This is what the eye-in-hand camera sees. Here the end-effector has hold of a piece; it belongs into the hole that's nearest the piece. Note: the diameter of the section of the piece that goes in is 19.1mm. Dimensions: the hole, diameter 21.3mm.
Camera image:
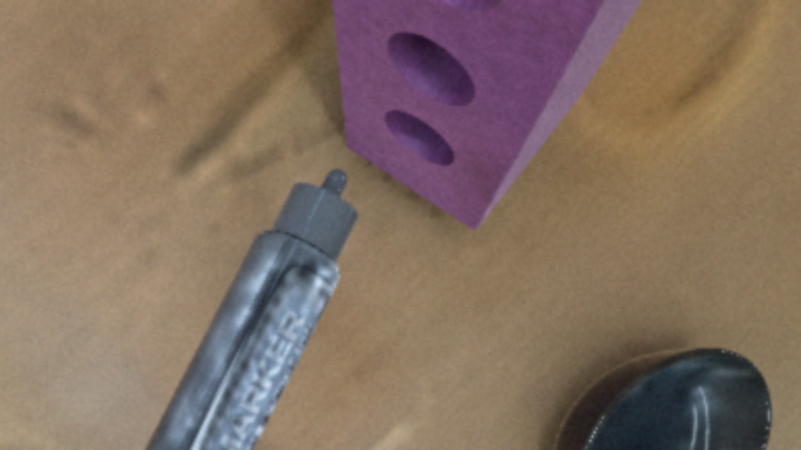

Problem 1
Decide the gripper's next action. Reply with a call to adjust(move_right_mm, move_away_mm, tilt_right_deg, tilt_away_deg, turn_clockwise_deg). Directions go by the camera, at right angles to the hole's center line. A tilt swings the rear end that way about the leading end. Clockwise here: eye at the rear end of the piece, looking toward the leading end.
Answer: adjust(2.3, 5.7, -10, 7, 0)

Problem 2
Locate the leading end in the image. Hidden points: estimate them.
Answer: [341, 170]

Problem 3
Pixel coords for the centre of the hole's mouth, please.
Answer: [430, 70]

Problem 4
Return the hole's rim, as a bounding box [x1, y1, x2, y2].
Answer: [387, 31, 474, 106]

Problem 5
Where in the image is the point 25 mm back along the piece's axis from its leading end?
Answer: [284, 281]

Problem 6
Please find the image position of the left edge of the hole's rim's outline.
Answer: [388, 38]

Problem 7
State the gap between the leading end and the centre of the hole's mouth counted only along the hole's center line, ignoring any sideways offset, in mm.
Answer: 28.0

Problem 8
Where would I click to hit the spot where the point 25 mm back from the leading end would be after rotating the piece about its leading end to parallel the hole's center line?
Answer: [265, 271]
